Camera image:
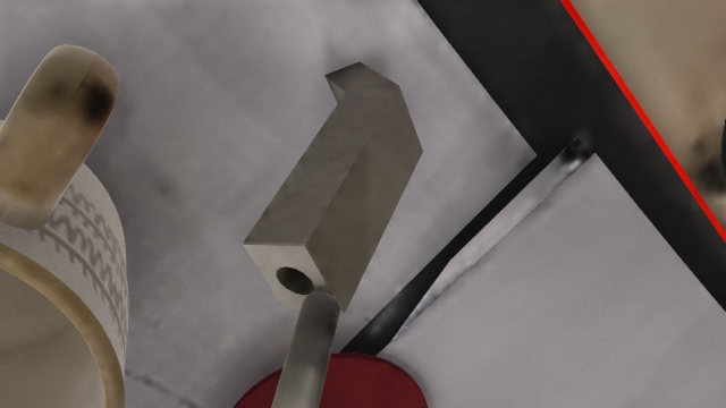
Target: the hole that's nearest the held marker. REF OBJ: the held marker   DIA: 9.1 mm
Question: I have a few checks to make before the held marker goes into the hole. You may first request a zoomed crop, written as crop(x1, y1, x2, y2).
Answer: crop(250, 188, 470, 408)
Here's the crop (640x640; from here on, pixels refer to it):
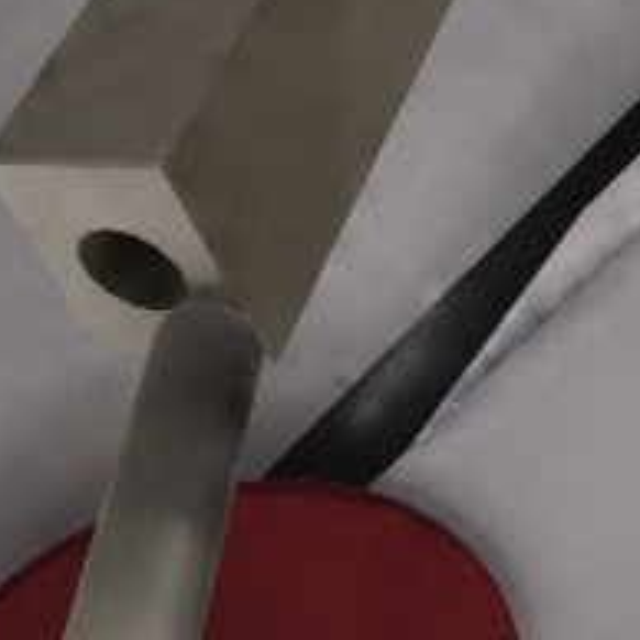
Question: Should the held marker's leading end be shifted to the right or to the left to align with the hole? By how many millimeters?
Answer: 8.2 mm left
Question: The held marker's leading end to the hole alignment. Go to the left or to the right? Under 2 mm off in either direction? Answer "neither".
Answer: left
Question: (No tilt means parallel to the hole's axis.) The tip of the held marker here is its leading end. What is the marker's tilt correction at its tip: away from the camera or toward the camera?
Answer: The tip needs 15° toward the camera.
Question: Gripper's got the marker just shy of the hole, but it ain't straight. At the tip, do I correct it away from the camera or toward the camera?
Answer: Toward
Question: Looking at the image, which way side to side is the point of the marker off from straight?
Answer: Left
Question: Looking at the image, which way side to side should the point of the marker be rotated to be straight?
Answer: Right
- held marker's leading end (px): (210, 340)
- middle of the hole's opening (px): (132, 270)
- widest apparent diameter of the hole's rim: 122 px
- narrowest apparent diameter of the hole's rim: 64 px
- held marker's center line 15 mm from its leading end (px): (173, 484)
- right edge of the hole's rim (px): (186, 300)
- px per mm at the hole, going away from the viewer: 6.5
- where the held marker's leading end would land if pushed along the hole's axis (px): (223, 315)
